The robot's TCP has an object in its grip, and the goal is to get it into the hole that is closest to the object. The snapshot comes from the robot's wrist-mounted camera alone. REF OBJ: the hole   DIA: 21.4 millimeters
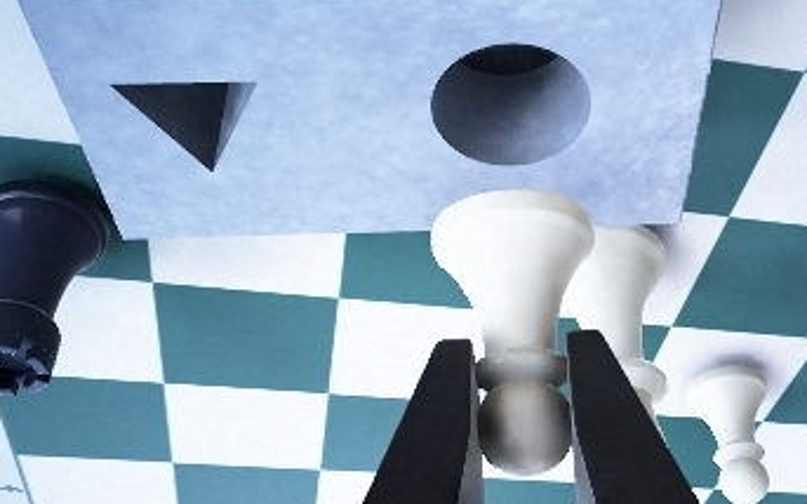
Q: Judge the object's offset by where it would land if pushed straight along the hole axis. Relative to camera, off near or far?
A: Far
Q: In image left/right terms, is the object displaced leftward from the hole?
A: Yes
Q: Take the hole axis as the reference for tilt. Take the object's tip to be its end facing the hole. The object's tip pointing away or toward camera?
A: toward
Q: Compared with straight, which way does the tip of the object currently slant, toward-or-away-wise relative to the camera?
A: Toward the camera
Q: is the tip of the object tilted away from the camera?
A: no
